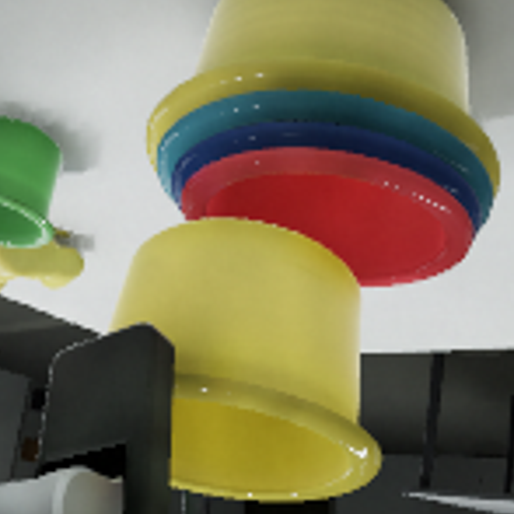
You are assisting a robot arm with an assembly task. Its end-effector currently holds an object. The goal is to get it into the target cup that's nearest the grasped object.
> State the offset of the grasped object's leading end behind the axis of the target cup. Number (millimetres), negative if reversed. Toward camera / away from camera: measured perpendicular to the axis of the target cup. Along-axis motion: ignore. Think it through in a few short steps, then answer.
Leading end at (245, 285), target cup at (324, 237)
Gap along the axis ≈ 15.2 mm
Pushed straight in, it lands at (256, 225)
Its miss has a component of 1.5 px toward the viewer
Scale that way ≈ 1.75 px/mm
Offset = 1.5 / 1.75 = 0.9 mm
=> -0.9
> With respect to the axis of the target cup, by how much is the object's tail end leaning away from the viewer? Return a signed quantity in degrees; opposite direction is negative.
-14
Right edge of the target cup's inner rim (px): (443, 258)
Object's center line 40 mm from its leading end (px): (215, 452)
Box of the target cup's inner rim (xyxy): [203, 175, 447, 282]
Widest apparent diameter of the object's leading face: 225 px
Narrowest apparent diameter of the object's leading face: 123 px
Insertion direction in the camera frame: [0.16, -0.96, 0.23]
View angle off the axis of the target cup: 66°
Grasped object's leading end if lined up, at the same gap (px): (316, 298)
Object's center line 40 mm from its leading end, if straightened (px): (215, 461)
